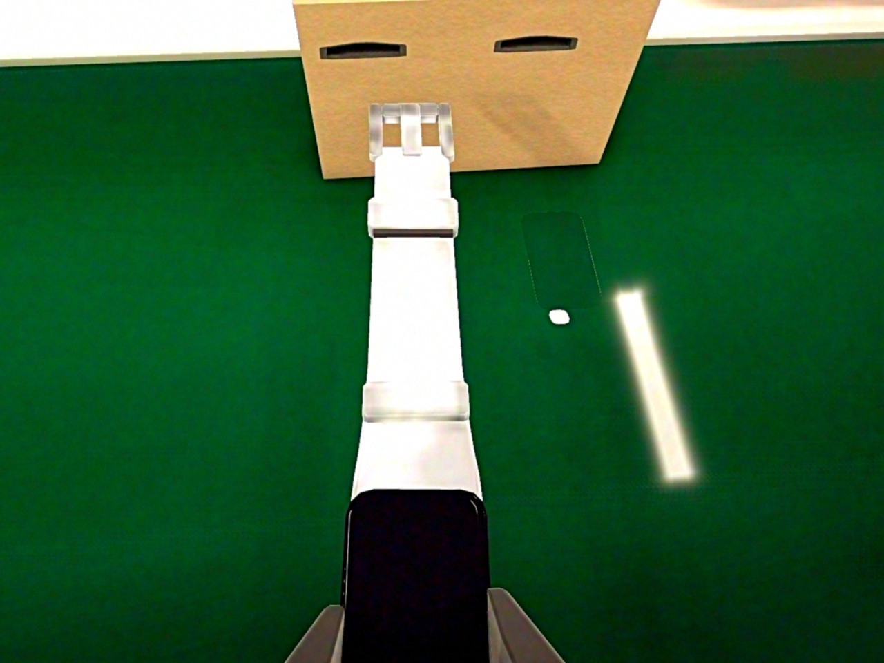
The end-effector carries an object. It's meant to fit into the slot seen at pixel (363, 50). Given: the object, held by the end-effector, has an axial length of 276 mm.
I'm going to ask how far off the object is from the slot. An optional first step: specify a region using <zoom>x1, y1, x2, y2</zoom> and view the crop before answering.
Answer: <zoom>120, 0, 620, 500</zoom>
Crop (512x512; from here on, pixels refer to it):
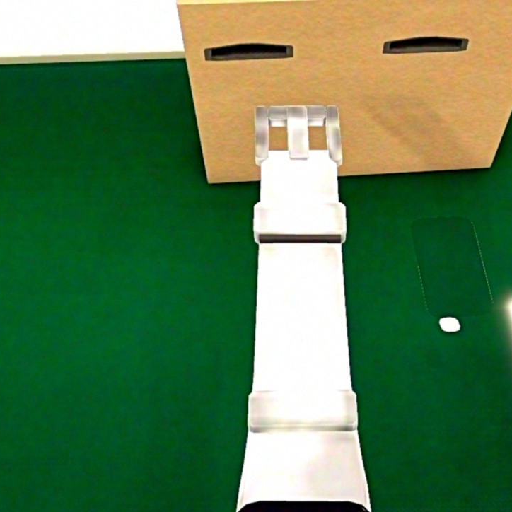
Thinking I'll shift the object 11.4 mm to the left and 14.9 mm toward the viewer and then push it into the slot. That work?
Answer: No. That move goes the wrong way. Swing the object's back end 6° to the right, pivoting on its leading end. Move the object 11.4 mm to the left and 14.9 mm away from the viewer. Then slide it straight in.
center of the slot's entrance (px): (249, 51)
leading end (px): (297, 106)
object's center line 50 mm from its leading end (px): (295, 276)
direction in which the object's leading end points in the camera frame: [-0.02, -0.89, 0.46]
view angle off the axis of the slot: 39°
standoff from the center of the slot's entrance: 39.7 mm
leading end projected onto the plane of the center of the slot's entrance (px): (284, 2)
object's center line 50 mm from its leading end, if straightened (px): (318, 276)
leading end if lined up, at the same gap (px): (257, 153)
